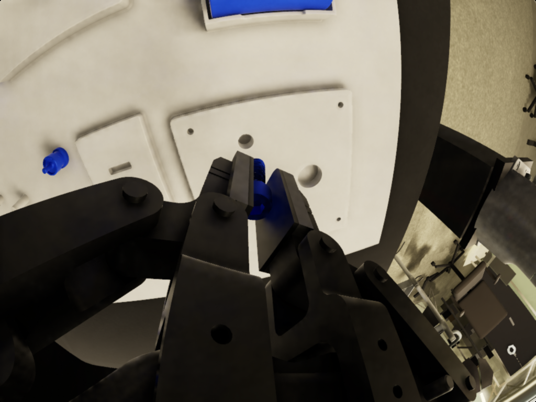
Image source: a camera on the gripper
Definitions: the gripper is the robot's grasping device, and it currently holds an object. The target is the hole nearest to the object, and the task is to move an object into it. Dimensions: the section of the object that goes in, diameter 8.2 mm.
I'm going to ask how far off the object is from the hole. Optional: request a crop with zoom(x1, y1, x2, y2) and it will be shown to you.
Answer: zoom(210, 130, 330, 250)
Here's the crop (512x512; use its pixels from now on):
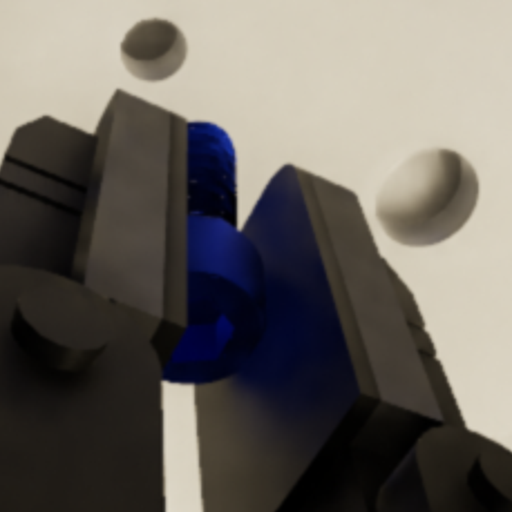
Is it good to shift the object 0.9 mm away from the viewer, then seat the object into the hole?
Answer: No. That move goes the wrong way. Swing the object's tail end 12° to the right and 3° toward the viewer, pivoting on its leading end. Shift the object 0.9 mm toward the viewer. Then guide it straight in.
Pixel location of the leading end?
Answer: (197, 154)
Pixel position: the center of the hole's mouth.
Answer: (153, 50)
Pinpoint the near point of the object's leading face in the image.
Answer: (184, 122)
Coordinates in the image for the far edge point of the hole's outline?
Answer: (164, 78)
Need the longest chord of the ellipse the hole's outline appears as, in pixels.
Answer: 66 px
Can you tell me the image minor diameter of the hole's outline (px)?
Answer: 61 px
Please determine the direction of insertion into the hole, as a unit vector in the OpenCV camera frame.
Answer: [-0.20, -0.54, 0.82]
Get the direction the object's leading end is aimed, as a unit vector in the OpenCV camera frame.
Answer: [-0.02, -0.63, 0.77]
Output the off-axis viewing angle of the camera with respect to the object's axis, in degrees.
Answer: 31°
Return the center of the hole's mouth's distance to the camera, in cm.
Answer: 13.5 cm
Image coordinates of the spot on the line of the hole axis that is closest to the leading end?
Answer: (191, 148)
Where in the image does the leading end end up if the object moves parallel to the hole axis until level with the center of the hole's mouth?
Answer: (158, 55)
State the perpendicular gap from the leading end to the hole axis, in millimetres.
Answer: 1.0 mm
